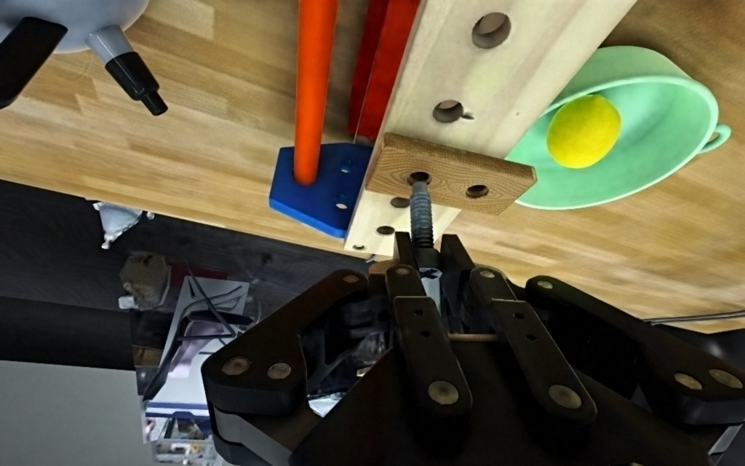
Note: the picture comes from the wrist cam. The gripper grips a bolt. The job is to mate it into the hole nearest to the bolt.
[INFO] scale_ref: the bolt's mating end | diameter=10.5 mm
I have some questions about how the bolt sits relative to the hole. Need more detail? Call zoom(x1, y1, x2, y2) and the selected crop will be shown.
zoom(360, 130, 480, 250)
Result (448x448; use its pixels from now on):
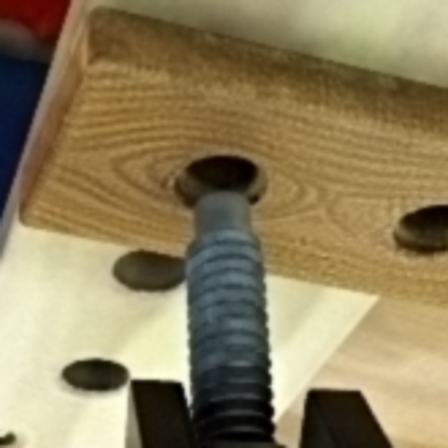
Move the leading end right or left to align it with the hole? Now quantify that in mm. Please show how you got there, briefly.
Leading end at (221,206), hole at (220,185)
Gap along the axis ≈ 5.5 mm
Pushed straight in, it lands at (221,176)
Its miss has a component of 0.8 px right
Scale that way ≈ 6.76 px/mm
Offset = 0.8 / 6.76 = 0.1 mm
=> 0.1 mm left
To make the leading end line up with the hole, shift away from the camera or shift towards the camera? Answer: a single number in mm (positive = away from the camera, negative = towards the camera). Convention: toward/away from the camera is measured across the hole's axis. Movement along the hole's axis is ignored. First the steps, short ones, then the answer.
Leading end at (221,206), hole at (220,185)
Gap along the axis ≈ 5.5 mm
Pushed straight in, it lands at (221,176)
Its miss has a component of 9.5 px towards the camera
Scale that way ≈ 4.13 px/mm
Offset = 9.5 / 4.13 = 2.3 mm
=> 2.3
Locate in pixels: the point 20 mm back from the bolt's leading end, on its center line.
(227,324)
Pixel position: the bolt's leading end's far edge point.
(222,223)
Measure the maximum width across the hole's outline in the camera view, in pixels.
89
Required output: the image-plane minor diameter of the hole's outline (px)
54
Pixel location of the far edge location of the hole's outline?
(221,212)
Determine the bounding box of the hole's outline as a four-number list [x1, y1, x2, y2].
[176, 157, 264, 212]
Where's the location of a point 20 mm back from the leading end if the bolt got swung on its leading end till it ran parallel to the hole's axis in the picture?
(225,323)
